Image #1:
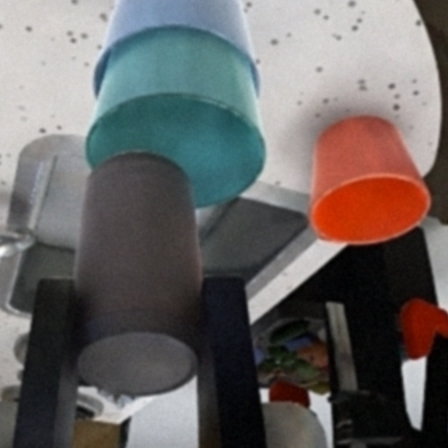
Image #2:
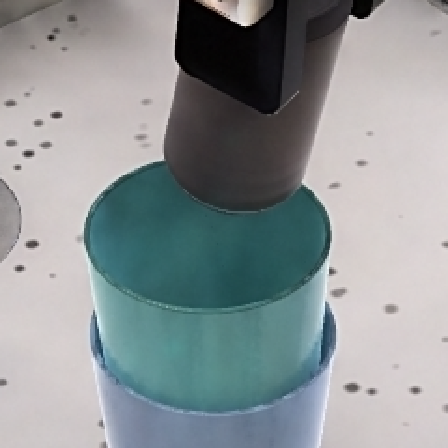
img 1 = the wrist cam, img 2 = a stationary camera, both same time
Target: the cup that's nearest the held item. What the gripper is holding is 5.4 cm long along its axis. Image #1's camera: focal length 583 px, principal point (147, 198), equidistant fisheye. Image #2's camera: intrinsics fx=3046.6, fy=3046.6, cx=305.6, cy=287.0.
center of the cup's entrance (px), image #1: (175, 158)
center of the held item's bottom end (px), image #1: (138, 186)
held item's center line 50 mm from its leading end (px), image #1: (137, 351)
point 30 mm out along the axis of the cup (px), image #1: (170, 257)
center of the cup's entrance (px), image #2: (208, 232)
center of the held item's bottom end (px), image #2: (232, 167)
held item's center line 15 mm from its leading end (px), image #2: (244, 116)
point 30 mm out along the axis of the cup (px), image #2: (207, 106)
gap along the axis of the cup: 0.95 cm
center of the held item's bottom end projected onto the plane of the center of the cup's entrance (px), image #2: (232, 206)
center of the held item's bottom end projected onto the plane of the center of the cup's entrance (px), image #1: (140, 157)
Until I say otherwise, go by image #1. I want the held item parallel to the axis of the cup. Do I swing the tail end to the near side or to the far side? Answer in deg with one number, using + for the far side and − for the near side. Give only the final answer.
14
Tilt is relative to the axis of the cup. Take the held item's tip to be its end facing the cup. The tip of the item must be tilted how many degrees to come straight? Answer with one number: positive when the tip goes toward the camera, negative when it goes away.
+14°
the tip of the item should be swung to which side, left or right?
right
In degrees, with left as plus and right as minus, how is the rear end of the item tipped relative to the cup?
-4°
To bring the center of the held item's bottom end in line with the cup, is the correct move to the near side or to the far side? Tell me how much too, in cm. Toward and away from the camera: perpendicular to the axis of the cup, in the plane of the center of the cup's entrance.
near side, 0.09 cm
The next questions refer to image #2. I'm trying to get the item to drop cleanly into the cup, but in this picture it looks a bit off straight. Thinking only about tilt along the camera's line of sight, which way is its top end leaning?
Toward the camera
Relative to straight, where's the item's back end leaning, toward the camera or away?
It's leaning toward the camera.
